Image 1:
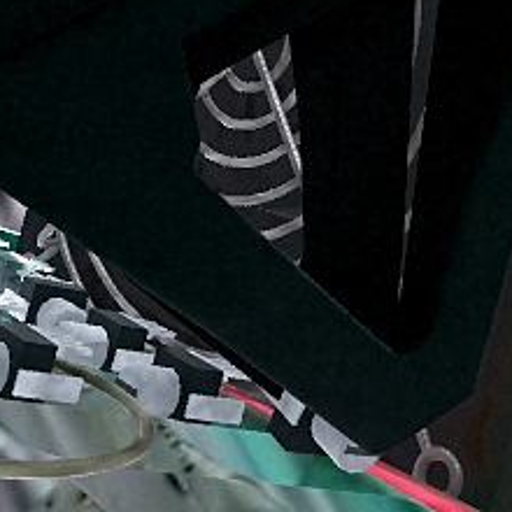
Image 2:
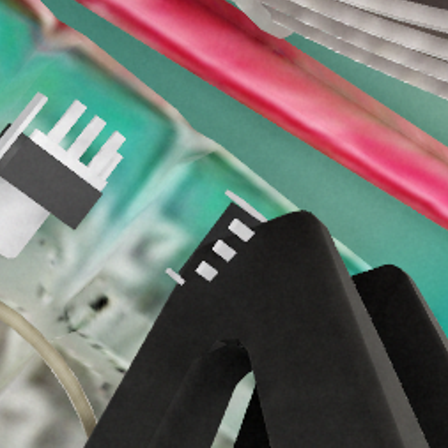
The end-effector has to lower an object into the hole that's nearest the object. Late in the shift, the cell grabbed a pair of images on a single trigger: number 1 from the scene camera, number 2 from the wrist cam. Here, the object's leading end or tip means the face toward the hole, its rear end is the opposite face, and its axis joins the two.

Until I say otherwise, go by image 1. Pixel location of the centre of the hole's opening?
[281, 459]
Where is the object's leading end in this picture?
[307, 443]
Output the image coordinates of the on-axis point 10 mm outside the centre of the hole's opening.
[304, 376]
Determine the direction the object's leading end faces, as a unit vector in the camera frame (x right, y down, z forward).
[-0.37, 0.91, 0.20]
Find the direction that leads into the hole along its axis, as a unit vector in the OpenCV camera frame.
[-0.26, 0.96, -0.02]
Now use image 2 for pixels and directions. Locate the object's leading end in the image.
[217, 246]
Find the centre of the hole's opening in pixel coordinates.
[193, 268]
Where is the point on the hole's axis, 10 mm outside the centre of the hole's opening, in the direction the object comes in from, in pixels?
[228, 295]
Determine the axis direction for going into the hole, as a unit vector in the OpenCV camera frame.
[-0.40, -0.13, 0.91]
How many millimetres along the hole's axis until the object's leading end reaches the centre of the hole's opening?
2.2 mm
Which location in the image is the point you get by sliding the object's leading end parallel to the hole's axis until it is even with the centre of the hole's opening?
[210, 241]
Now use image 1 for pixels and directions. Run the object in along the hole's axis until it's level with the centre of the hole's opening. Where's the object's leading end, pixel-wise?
[302, 461]
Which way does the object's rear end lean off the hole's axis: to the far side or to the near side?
near side
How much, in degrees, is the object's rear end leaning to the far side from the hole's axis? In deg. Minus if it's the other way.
-12
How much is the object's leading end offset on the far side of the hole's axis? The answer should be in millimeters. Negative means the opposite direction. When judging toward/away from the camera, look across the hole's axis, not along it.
+2.5
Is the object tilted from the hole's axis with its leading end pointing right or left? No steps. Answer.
left
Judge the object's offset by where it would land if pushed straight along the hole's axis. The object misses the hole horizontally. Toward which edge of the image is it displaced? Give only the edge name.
right
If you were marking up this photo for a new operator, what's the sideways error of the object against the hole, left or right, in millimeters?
Right, 2.4 mm
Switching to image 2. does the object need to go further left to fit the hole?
yes
